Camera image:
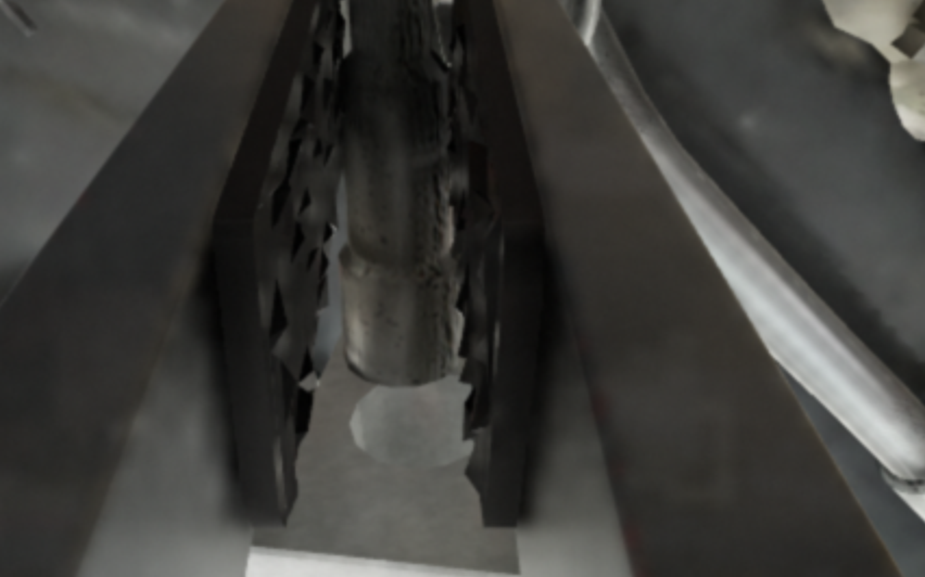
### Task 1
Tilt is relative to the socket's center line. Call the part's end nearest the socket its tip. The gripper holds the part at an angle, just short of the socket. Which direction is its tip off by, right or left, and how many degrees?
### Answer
Left, 4 degrees

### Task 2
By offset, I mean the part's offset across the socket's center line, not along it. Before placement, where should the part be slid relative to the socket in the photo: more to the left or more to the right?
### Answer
It should be slid more to the right.

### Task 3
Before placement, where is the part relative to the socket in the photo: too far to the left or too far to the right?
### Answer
It's too far to the left.

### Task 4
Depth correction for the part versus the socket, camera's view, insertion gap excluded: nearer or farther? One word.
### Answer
farther
